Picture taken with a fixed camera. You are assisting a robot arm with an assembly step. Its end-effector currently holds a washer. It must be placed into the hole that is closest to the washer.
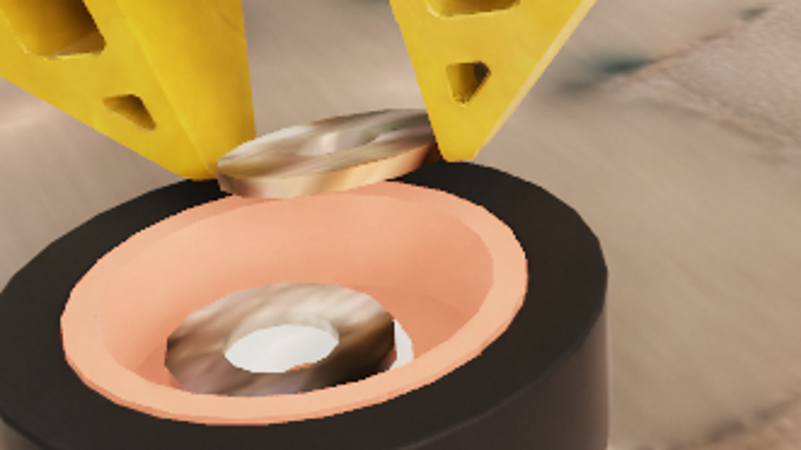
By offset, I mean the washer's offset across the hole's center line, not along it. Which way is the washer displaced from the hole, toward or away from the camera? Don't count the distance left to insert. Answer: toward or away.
away
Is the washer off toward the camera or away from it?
away
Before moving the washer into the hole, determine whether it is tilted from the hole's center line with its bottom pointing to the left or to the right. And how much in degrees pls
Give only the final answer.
5° right
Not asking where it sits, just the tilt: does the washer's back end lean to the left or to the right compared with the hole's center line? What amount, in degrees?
5° left
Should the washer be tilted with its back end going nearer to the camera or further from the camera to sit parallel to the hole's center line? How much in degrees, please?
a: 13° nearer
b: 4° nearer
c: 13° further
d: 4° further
a
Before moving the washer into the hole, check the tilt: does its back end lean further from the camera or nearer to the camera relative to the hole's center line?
further
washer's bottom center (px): x=339, y=160
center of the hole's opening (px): x=297, y=286
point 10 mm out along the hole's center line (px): x=287, y=208
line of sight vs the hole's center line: 60°
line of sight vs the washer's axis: 77°
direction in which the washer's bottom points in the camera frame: [0.17, 0.94, 0.29]
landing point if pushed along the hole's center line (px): x=343, y=190
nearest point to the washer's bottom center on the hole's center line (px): x=293, y=254
